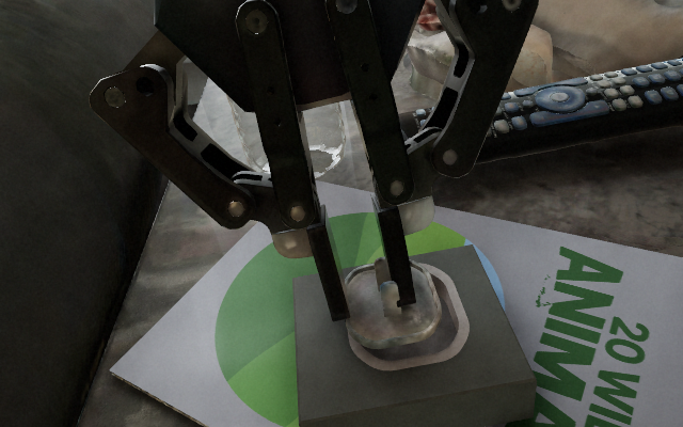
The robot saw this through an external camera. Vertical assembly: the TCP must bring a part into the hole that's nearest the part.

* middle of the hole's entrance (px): [403, 311]
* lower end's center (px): [390, 303]
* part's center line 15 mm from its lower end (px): [385, 274]
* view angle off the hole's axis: 42°
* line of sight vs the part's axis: 43°
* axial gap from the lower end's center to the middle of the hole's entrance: 7 mm
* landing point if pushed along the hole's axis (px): [392, 316]
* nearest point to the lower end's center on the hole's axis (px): [401, 298]
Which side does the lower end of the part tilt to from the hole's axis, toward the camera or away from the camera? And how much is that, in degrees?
0°
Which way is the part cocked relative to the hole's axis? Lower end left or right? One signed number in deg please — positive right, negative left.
1
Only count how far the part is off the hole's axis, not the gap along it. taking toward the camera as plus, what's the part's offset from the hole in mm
+2 mm
